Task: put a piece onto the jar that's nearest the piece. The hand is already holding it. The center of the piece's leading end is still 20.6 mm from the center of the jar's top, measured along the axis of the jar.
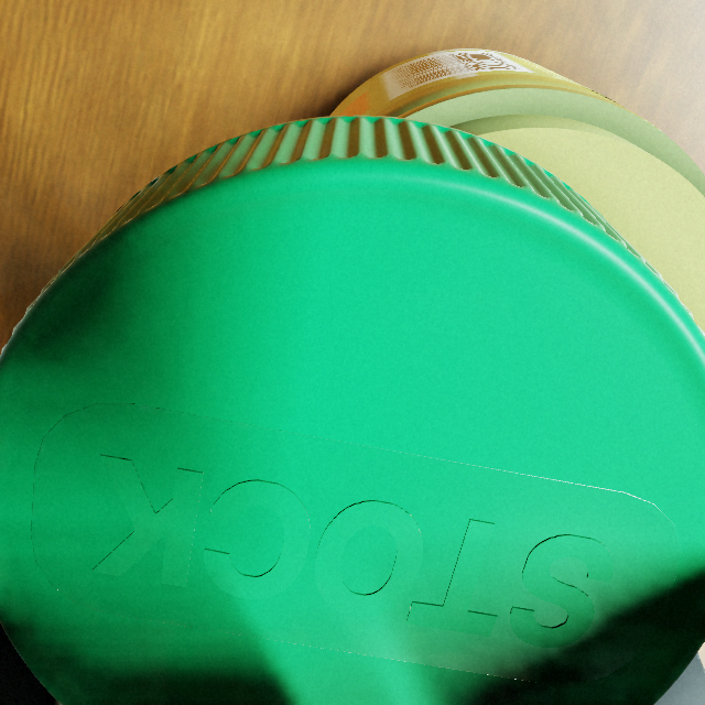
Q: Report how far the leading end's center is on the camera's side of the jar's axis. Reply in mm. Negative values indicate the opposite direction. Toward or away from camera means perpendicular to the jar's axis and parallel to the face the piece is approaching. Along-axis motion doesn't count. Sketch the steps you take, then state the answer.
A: Leading end at (356, 439), jar at (518, 360)
Gap along the axis ≈ 20.6 mm
Pushed straight on, it lands at (355, 357)
Its miss has a component of 39.6 px nearer to the camera
Scale that way ≈ 6.91 px/mm
Offset = 39.6 / 6.91 = 5.7 mm
Answer: +5.7
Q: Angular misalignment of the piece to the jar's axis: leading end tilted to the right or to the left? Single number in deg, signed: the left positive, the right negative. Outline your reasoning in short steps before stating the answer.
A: Leading end at (356, 439)
20 mm back along its center line: (357, 557)
If it were straight, that would be at (358, 562)
The difference has a component of 0.1 px to the right
At about 11.74 px/mm, that's 0.1 / 11.74 = 0.0 mm
Its tail end leans asin(0.0 / 20) = 0° that way
Answer: 0
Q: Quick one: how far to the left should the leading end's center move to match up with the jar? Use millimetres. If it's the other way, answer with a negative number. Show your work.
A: Leading end at (356, 439), jar at (518, 360)
Gap along the axis ≈ 20.6 mm
Pushed straight on, it lands at (355, 357)
Its miss has a component of 158.1 px to the left
Scale that way ≈ 7.72 px/mm
Offset = 158.1 / 7.72 = 20.5 mm
Answer: -20.5
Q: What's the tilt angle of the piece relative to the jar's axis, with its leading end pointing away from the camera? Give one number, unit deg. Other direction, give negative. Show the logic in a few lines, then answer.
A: If it were straight, the piece would be seen about 31° from end-on
It's seen about 29° from end-on
Its tail end leans 31 - 29 = 2° nearer to the camera, so its leading end points further from the camera
Answer: +2
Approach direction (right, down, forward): [0.00, -0.42, 0.91]
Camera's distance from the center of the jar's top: 10.8 cm
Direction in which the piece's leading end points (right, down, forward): [0.00, -0.39, 0.92]
